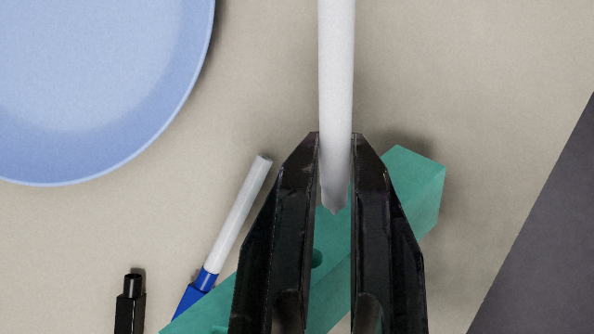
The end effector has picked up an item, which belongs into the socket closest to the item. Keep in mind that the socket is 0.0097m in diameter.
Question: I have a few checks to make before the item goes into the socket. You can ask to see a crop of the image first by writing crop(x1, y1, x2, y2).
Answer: crop(220, 100, 430, 310)
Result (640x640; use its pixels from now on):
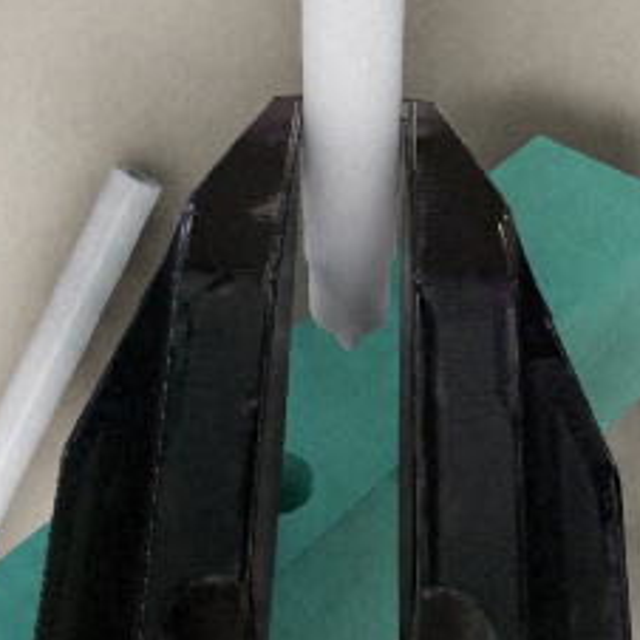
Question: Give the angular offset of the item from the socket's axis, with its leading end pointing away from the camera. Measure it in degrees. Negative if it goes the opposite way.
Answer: 4
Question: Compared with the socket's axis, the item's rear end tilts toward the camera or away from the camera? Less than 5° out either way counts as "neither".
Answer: neither
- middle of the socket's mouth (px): (271,482)
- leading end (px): (349,346)
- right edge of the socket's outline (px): (315,481)
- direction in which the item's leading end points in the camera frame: [0.04, 0.74, 0.67]
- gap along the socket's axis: 20.6 mm
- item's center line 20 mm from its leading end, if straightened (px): (350,194)
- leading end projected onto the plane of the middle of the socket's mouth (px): (348,481)
